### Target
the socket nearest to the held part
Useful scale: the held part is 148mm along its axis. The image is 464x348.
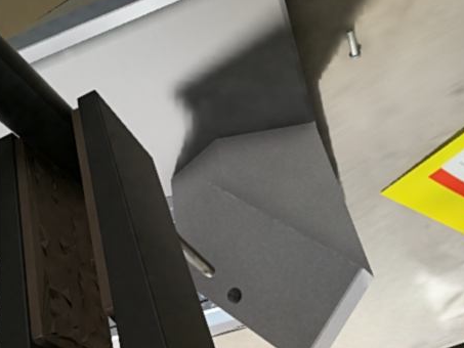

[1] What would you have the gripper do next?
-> Tilt the held part's tail end 9.0 degrees down in the image and 2.7 degrees away from the camera, pivoting on its leading end. Shift the held part 4.0 mm down in the image and 0.7 mm away from the camera. Then slide it straight in.
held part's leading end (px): (214, 275)
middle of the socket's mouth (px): (234, 295)
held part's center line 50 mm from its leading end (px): (149, 215)
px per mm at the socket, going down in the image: 2.7
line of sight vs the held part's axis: 28.0 degrees
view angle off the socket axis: 26.6 degrees
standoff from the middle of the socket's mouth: 21.1 mm
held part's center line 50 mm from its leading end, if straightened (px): (130, 240)
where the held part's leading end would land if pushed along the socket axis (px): (240, 286)
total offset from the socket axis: 4.1 mm
